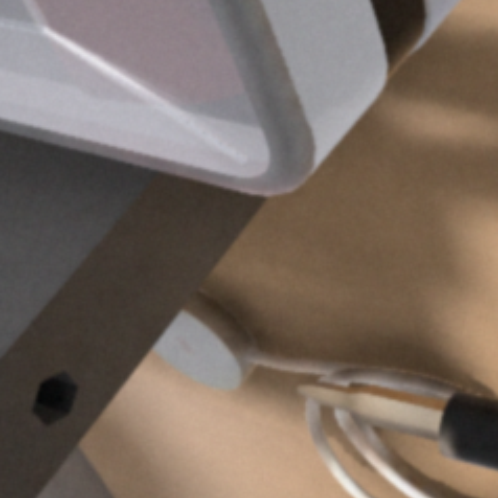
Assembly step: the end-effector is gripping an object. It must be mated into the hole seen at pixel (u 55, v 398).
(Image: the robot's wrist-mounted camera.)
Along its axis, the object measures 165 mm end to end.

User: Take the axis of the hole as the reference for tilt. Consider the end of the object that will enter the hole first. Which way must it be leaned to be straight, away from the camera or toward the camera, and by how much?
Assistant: Away from the camera, 6°

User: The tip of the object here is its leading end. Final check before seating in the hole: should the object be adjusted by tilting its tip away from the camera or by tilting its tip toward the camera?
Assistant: It should be adjusted by tilting its tip 6° away from the camera.

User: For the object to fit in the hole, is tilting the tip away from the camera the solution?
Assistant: Yes

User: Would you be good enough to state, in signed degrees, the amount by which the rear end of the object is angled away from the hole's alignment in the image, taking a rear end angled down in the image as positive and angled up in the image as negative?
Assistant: -3°

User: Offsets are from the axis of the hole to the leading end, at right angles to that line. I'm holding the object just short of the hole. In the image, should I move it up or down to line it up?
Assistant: down
